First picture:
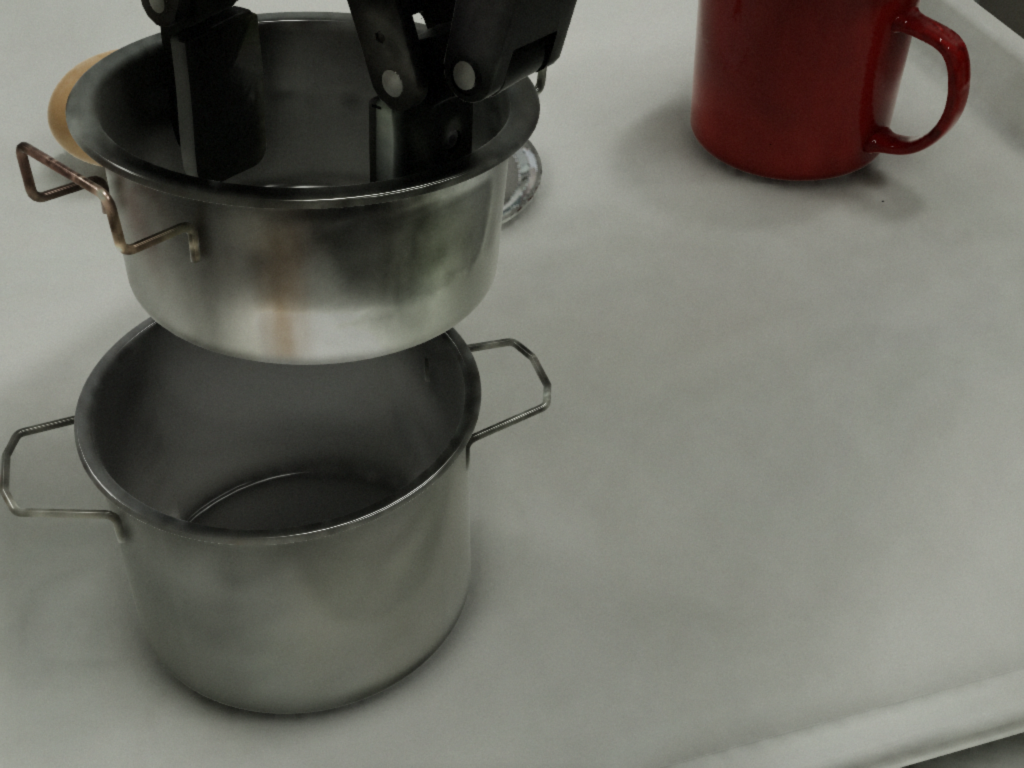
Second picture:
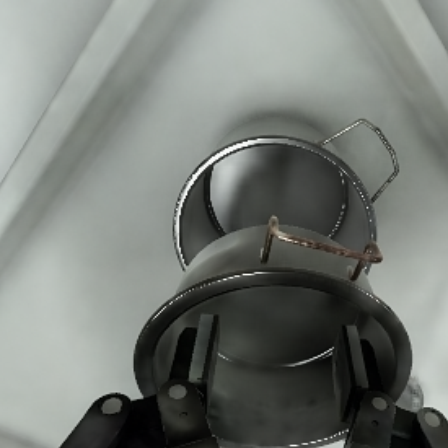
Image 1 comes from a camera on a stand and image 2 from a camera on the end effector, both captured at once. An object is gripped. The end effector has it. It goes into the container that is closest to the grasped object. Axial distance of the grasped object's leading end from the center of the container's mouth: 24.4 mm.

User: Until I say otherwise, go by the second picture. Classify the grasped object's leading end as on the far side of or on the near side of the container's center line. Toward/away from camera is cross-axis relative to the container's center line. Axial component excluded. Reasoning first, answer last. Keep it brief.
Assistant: The second picture: leading end at (277, 306), container at (278, 246)
The first picture: leading end at (315, 271), container at (280, 392)
Let g be the gap along the axis, d the offset away from the second picture's camera, and s the offset to the right in the second picture
s ≈ -0.4 mm
In the second picture it looks 26.8 mm out along the axis: 0.43 g + 0.91 d = 26.8
In the first picture it looks 27.2 mm out along the axis: 0.76 g + 0.48 d + 0.43 s = 27.2
Solving: g = 24.8 mm, d = 17.7 mm
Answer: Far side

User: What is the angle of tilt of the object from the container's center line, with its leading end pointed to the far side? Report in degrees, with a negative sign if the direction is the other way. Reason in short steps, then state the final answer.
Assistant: If it were straight, the object would be seen about 34° from end-on
It's seen about 40° from end-on
Its back end leans 40 - 34 = 6° to the far side, so its leading end points to the near side
Answer: -6
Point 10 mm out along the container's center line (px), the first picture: (275, 360)
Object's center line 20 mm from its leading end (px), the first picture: (312, 195)
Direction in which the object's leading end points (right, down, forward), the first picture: [-0.04, 0.82, 0.57]
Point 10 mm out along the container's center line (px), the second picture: (278, 256)
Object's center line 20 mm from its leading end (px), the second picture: (277, 337)
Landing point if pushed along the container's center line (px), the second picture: (277, 280)
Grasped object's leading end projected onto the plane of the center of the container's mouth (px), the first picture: (325, 351)
